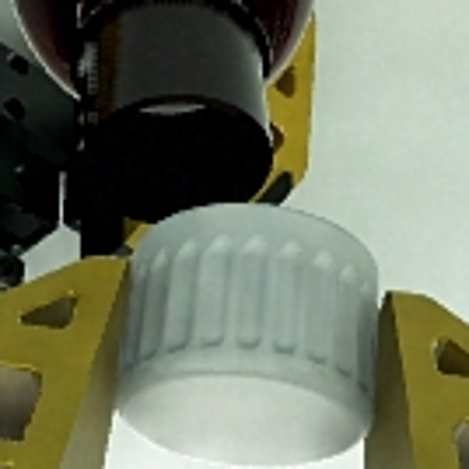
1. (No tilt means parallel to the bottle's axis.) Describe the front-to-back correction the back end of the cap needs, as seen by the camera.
Leaning toward the camera
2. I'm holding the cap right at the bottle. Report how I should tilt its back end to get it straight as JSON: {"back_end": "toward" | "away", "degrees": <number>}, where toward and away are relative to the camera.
{"back_end": "toward", "degrees": 5}
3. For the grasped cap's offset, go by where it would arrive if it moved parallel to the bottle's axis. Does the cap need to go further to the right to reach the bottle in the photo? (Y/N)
N
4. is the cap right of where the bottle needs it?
yes
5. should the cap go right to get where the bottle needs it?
no
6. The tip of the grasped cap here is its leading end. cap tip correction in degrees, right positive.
-10
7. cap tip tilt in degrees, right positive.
10
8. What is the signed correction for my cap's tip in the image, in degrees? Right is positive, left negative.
-10°
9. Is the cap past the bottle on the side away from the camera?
No
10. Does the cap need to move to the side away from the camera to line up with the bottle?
Yes
